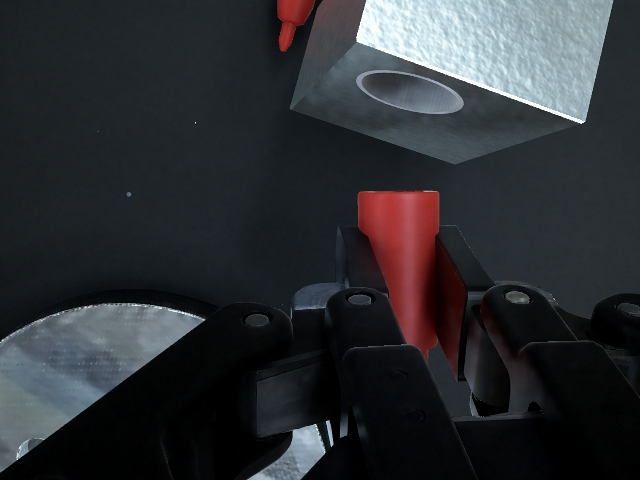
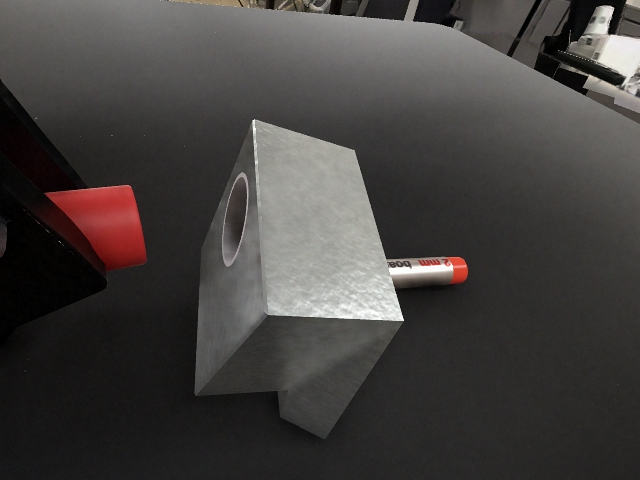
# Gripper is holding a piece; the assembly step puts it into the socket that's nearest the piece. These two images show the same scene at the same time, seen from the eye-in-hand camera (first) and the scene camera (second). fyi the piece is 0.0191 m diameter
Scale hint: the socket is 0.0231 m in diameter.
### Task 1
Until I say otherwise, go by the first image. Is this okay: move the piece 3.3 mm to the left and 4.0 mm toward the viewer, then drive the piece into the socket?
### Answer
Not yet. Swing the piece's tail end 14.6° to the left and 12.3° toward the viewer, pivoting on its leading end. Then make that move, and push it straight in.
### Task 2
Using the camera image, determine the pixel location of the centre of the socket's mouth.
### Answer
x=409, y=93
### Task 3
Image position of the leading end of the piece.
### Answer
x=398, y=191
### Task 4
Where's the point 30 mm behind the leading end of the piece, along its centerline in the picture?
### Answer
x=398, y=316
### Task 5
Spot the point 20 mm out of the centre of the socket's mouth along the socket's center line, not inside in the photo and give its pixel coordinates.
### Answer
x=388, y=174
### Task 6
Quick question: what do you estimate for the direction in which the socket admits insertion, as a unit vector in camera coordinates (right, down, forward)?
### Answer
[0.26, -0.96, 0.10]
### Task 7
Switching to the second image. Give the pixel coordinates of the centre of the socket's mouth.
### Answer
x=233, y=219
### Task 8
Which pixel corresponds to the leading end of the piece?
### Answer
x=138, y=224
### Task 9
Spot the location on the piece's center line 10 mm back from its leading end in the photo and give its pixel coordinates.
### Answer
x=89, y=232
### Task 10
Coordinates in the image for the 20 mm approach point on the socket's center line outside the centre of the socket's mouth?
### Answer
x=152, y=205
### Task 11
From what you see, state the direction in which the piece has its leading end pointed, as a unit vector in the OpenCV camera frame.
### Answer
[0.84, -0.18, 0.51]
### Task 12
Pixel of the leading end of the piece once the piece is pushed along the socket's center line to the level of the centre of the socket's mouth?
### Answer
x=231, y=238
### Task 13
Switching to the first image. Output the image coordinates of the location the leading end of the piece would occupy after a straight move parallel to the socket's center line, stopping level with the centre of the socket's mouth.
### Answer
x=421, y=101
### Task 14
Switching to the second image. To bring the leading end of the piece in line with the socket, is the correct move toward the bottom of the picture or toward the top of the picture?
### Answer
up
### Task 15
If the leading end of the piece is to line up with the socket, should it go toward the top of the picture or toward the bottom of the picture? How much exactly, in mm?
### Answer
up, 5.1 mm
